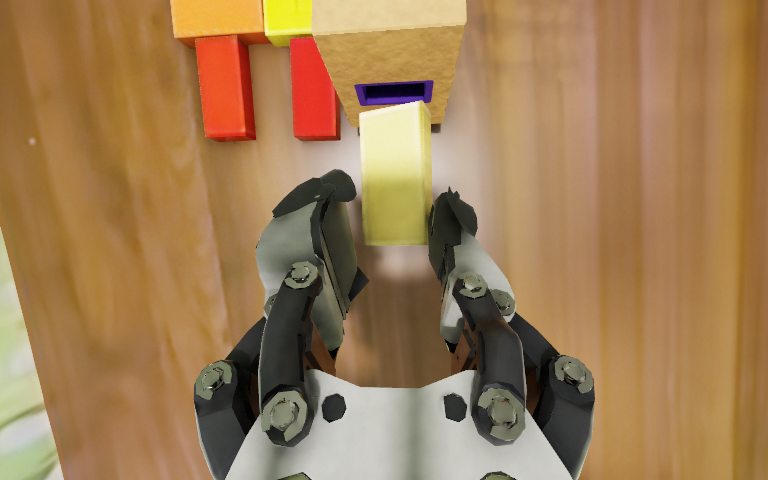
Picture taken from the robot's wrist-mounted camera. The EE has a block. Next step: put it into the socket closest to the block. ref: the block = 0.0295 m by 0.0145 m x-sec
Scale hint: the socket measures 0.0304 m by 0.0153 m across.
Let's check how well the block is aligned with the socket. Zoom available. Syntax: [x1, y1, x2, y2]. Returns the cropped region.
[270, 20, 560, 310]
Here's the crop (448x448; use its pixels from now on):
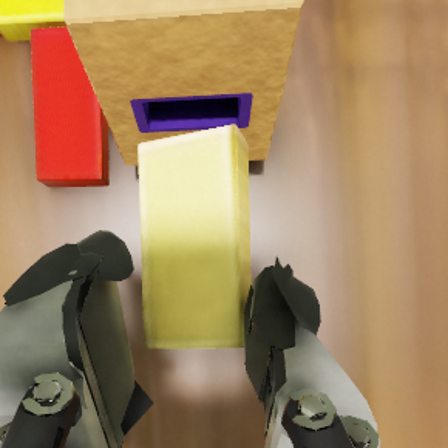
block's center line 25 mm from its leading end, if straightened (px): (193, 226)
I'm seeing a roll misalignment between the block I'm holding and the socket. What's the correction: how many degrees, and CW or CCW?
17° CW
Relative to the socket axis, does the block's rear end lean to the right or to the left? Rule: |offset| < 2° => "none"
none
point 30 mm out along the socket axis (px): (192, 204)
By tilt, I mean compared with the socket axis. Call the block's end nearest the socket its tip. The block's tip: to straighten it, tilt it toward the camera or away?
Away, by 6°.
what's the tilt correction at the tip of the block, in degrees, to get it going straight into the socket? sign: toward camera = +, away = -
-6°
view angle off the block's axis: 68°
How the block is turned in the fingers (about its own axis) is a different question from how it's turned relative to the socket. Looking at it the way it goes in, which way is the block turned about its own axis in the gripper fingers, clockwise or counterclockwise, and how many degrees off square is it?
20° counterclockwise
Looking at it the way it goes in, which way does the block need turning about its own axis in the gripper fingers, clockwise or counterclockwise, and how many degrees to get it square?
20° clockwise
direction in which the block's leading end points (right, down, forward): [-0.03, -1.00, -0.03]
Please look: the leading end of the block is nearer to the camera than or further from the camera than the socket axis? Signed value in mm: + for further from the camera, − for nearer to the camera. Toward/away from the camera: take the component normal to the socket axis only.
-12.4
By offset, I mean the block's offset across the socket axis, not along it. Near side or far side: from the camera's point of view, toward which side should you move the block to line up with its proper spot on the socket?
Far side
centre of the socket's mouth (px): (192, 114)
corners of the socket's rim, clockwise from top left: (141, 102), (241, 97), (238, 125), (149, 129)
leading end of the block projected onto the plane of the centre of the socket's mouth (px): (193, 89)
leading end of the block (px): (193, 142)
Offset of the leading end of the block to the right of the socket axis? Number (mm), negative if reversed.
0.3
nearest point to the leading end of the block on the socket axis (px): (192, 162)
